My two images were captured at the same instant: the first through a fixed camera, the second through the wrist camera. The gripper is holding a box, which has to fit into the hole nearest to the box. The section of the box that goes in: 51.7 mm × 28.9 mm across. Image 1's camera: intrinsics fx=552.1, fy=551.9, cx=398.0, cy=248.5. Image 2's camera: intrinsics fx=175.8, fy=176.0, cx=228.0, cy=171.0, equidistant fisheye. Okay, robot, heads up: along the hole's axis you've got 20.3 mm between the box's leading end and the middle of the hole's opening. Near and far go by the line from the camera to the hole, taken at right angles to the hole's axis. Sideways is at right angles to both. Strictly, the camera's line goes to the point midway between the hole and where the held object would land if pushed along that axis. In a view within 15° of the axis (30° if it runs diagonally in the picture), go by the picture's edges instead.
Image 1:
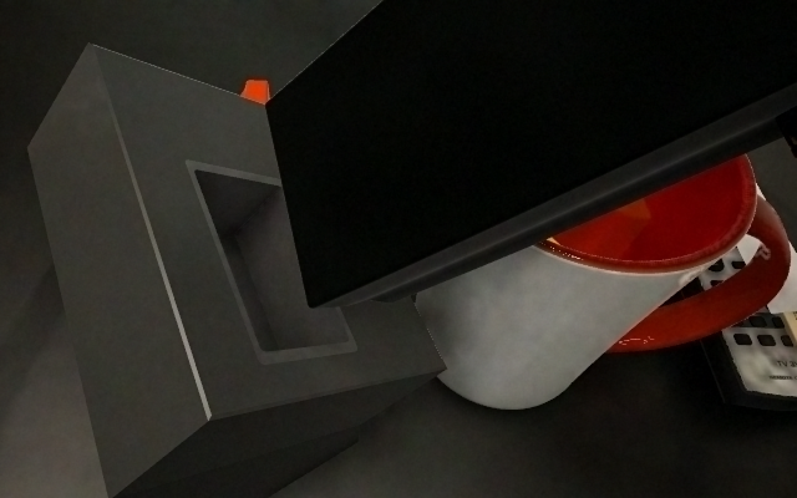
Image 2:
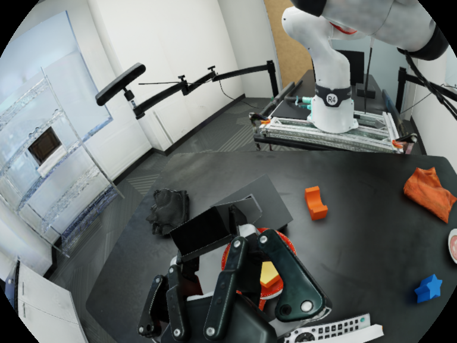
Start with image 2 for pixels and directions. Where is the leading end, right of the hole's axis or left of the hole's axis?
right
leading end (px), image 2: [242, 214]
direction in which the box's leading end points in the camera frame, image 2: [0.35, 0.09, 0.93]
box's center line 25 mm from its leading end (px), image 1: [401, 162]
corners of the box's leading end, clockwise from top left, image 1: [260, 103], [346, 127], [392, 304], [305, 310]
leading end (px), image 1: [328, 207]
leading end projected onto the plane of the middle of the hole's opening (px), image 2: [242, 213]
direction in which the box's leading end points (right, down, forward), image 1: [-0.72, 0.35, 0.60]
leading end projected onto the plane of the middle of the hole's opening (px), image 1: [280, 253]
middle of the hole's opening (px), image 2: [240, 212]
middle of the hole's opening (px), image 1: [273, 256]
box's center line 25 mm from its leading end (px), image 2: [237, 217]
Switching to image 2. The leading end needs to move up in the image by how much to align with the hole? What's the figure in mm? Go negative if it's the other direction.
2.0
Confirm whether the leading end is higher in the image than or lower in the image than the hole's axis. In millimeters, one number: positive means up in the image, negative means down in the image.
-2.0
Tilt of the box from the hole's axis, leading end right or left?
right
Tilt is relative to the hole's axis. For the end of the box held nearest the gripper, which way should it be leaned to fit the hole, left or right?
right
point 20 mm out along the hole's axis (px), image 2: [240, 213]
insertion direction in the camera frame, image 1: [-0.69, 0.57, 0.46]
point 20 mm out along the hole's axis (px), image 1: [321, 210]
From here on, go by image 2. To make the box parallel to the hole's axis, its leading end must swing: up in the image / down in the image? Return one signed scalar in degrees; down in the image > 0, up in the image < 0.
3
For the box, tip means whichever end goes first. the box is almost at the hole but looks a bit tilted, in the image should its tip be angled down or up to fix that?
its tip should be angled down.
